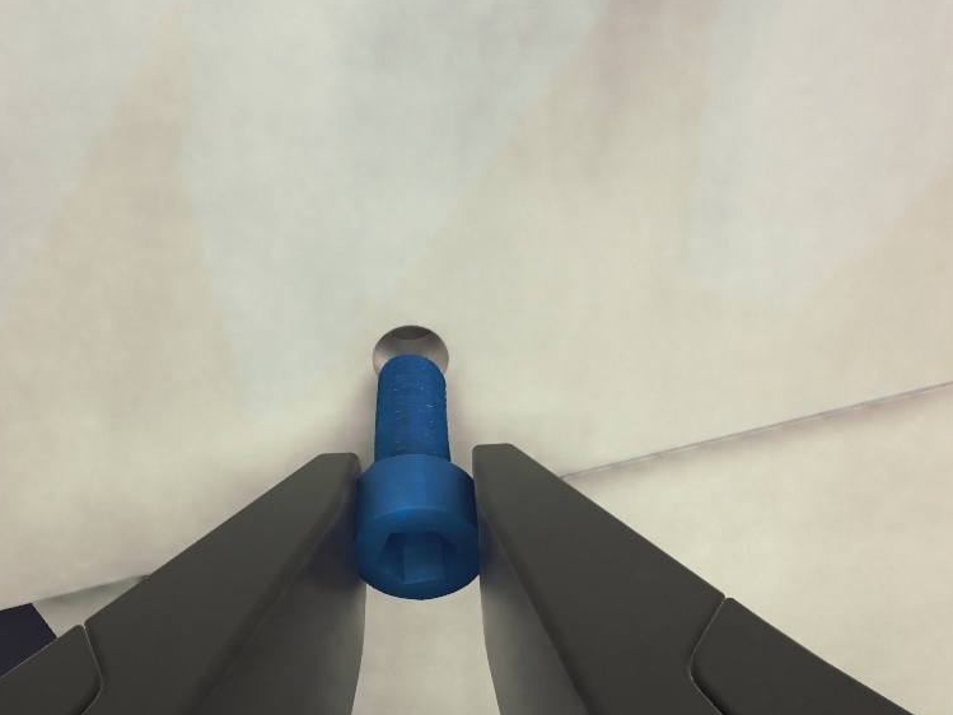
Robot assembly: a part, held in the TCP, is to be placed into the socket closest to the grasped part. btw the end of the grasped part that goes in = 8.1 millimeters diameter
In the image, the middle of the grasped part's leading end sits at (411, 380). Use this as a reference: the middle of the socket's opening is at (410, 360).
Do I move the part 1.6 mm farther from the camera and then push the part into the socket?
No. That move goes the wrong way. Tilt the part's rear end 5.2° closer to the camera, pivoting on its leading end. Move the part 1.6 mm closer to the camera. Then push it straight in.
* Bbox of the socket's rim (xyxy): [373, 326, 447, 392]
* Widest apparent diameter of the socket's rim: 75 px
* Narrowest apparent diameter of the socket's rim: 66 px
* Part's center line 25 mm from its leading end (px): (417, 535)
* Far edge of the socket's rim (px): (411, 393)
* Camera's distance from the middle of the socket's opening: 9.6 cm
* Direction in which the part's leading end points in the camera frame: [-0.01, -0.60, 0.80]
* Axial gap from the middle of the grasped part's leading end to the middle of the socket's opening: 2.1 mm
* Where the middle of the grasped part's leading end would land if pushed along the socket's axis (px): (411, 372)
